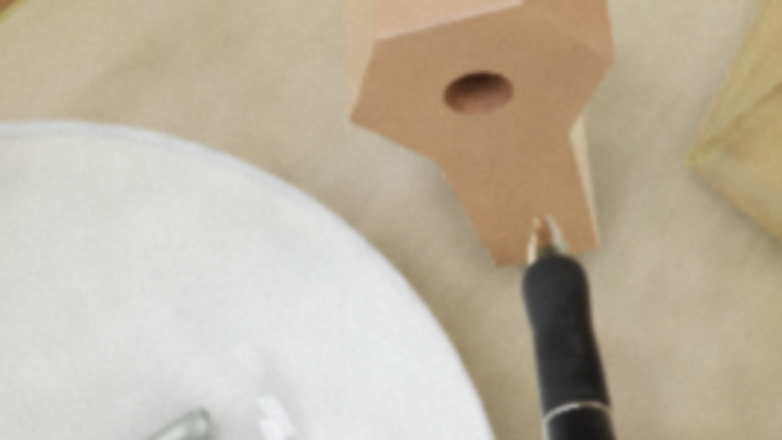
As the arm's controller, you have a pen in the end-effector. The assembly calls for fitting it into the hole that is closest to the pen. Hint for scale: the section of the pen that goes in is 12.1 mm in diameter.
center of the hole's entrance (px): [478, 93]
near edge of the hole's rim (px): [475, 72]
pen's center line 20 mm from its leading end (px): [556, 299]
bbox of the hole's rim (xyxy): [443, 72, 513, 114]
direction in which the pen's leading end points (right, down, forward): [-0.03, -0.79, 0.61]
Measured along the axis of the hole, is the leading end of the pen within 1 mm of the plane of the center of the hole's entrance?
no
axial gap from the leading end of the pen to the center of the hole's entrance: 30.6 mm
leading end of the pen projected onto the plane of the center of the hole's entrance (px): [527, 81]
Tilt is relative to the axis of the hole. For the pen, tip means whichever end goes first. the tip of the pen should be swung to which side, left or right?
right
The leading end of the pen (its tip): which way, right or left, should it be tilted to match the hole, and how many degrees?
Right, 2°
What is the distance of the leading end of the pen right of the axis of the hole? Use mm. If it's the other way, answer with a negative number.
9.7
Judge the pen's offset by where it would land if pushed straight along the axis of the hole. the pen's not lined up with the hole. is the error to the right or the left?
to the right
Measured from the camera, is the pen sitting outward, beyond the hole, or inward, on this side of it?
Inward
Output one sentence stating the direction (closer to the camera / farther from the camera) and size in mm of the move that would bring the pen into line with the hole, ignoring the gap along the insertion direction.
Move it 2.1 mm farther from the camera.
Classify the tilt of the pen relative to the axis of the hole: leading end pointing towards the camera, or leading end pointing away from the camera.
away
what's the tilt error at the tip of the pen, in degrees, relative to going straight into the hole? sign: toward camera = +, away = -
-16°
